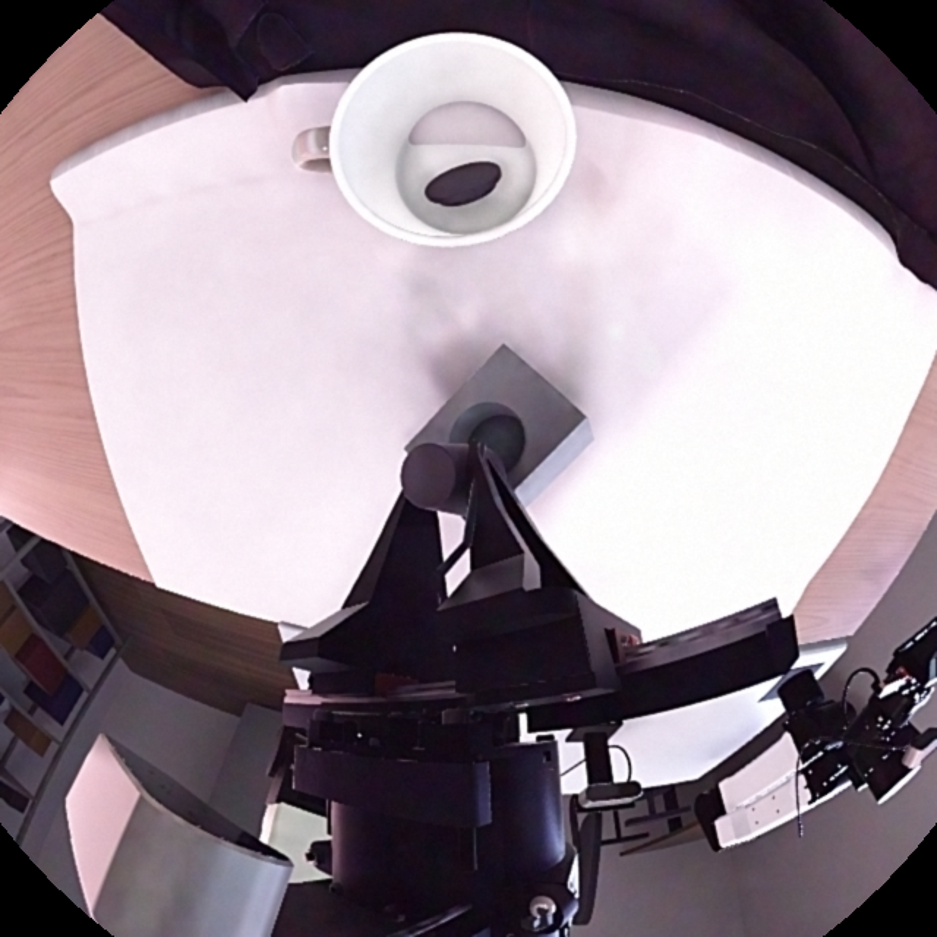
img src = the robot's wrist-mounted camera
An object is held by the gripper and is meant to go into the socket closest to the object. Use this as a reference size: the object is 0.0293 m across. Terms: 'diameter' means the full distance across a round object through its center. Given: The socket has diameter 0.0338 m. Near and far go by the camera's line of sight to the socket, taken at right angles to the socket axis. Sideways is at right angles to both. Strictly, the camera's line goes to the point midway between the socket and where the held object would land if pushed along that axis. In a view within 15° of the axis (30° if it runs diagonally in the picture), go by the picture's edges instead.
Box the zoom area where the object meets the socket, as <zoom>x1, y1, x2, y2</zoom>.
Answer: <zoom>360, 330, 630, 600</zoom>
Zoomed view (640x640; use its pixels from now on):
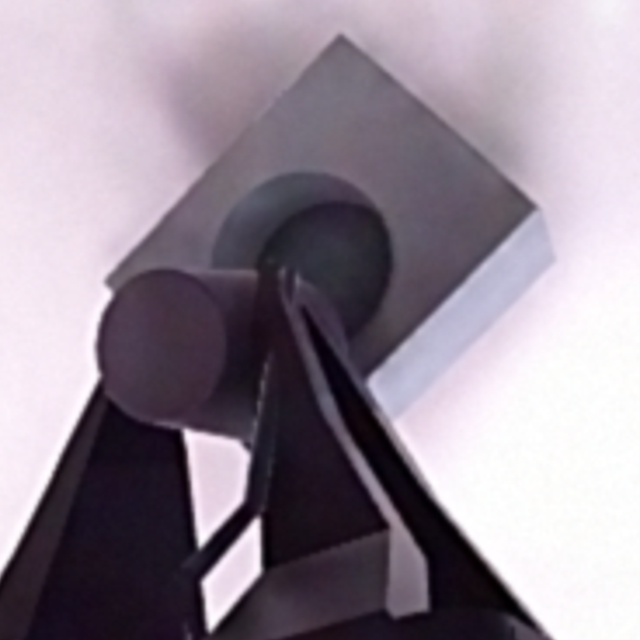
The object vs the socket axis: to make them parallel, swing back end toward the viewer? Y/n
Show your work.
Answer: Leading end at (266, 358)
30 mm back along its center line: (174, 347)
If it were straight, that would be at (191, 334)
The difference has a component of 9.7 px away from the viewer
At about 6.39 px/mm, that's 9.7 / 6.39 = 1.5 mm
Its back end leans asin(1.5 / 30) = 3° that way, so its leading end points toward the viewer
Answer: Yes
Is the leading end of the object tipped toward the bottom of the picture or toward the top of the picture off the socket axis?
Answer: Up
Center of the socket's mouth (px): (298, 262)
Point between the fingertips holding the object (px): (217, 314)
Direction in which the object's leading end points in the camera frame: [0.44, 0.08, 0.90]
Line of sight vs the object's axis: 26°
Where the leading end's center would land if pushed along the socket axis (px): (277, 361)
